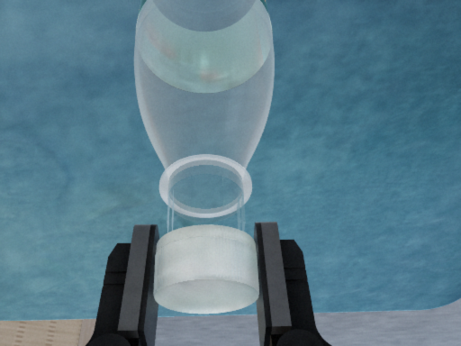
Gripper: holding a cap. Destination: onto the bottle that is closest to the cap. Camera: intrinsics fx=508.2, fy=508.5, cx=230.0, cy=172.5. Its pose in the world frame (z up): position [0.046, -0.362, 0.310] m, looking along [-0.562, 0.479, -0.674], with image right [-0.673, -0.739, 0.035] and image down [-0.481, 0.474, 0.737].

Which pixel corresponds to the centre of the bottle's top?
(206, 231)
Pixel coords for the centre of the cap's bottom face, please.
(206, 246)
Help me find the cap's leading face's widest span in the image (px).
99 px
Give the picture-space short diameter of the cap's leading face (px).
41 px
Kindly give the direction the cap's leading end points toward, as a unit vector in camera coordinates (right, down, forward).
[-0.03, -0.84, 0.53]
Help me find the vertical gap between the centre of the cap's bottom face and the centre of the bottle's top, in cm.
0.45 cm
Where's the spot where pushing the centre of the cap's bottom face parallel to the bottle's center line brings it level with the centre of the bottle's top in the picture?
(206, 234)
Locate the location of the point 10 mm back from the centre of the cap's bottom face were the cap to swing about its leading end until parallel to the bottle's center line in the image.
(206, 274)
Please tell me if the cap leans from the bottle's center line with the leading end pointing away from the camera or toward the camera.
toward
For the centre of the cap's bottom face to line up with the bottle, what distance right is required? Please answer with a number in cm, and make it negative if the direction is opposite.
0.00
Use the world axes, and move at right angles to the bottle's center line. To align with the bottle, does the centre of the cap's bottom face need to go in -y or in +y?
-y
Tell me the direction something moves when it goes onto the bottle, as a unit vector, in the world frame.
[0.00, 0.00, -1.00]
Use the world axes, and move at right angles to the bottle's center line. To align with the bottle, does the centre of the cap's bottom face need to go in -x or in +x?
+x
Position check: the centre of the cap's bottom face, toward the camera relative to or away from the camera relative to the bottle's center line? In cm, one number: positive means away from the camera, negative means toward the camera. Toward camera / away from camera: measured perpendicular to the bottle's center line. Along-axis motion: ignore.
0.18
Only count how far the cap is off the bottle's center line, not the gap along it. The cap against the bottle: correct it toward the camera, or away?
toward the camera
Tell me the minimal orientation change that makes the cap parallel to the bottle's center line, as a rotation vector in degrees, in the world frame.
[7, 8, 0]
